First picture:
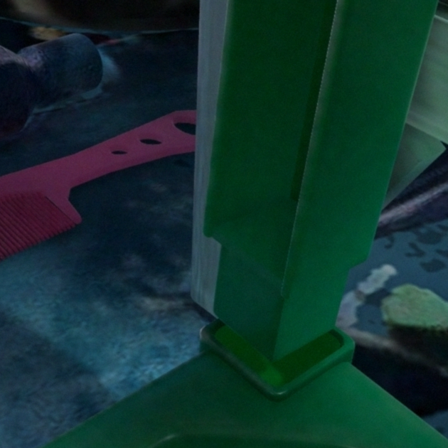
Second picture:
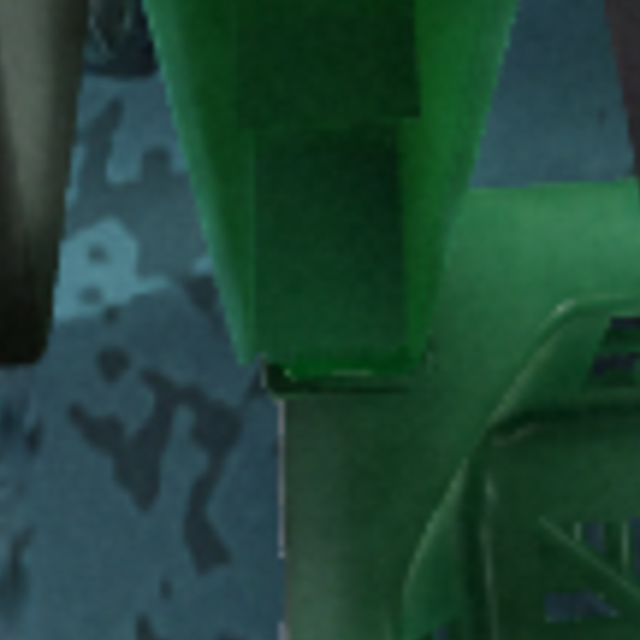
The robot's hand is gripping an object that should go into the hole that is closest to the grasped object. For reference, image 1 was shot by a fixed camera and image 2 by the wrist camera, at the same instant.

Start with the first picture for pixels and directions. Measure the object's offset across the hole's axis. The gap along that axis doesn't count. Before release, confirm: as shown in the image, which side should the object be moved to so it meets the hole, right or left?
Right
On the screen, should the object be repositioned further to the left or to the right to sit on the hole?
It should be repositioned further to the right.
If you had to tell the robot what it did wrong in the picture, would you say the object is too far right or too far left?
I'd say it's too far left.
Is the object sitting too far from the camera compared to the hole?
Yes
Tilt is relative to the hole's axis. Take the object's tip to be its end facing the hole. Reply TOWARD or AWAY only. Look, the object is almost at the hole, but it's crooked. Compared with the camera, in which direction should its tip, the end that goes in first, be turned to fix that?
AWAY
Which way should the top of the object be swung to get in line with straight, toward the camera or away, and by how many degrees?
Toward the camera, 2.4°
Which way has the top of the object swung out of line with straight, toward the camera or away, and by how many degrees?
Away from the camera, 2.4°
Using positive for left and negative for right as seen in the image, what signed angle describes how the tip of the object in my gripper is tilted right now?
2.6°
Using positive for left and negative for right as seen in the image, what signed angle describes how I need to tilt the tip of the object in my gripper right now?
-2.6°
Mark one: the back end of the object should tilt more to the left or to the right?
left
